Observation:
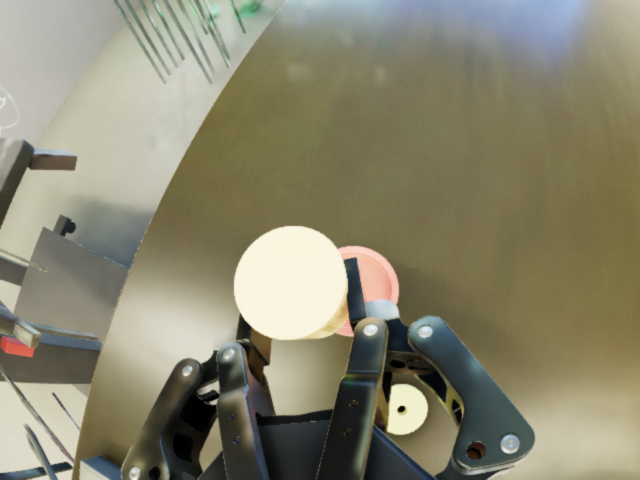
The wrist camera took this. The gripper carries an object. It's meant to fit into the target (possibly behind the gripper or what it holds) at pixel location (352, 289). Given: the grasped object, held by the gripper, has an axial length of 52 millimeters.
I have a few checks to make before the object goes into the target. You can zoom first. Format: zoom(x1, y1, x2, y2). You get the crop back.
zoom(240, 220, 450, 430)
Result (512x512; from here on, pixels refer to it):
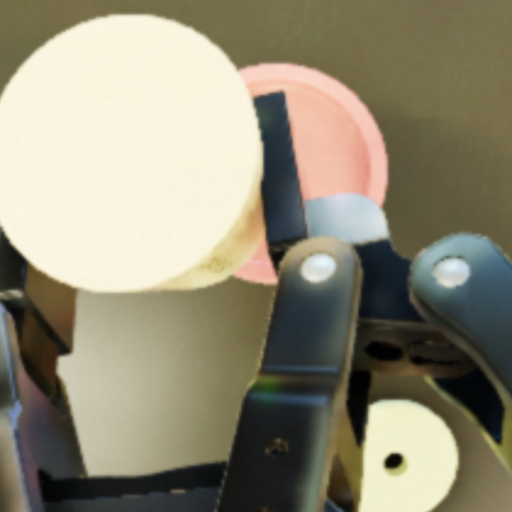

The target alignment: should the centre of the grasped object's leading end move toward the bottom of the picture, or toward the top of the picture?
Up

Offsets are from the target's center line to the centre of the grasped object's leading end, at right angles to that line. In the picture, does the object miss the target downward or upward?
It misses downward in the picture.

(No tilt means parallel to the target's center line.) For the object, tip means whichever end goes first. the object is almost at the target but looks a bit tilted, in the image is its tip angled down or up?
its tip is angled down.

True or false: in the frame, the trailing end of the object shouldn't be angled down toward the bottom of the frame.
False

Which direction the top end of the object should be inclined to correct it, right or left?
It should be inclined to the right.

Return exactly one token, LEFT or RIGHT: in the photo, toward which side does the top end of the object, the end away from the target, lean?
LEFT

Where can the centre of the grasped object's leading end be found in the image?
(187, 204)

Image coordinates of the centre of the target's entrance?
(275, 169)

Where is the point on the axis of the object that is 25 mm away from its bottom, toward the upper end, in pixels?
(157, 181)

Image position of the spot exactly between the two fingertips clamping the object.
(160, 148)

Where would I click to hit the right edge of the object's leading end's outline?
(272, 200)

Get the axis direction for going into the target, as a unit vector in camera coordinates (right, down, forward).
[0.13, 0.33, 0.93]

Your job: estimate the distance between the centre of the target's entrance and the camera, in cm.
19.5 cm

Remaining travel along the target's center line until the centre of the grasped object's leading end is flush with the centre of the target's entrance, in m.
Hard to tell when looking along the axis: about 0.007 to 0.027 m. A side view would settle it.

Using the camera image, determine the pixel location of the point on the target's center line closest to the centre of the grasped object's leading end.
(272, 155)

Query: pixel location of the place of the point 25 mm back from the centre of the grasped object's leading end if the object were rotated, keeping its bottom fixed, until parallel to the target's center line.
(168, 184)

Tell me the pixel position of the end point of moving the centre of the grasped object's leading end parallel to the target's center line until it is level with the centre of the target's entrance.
(197, 214)
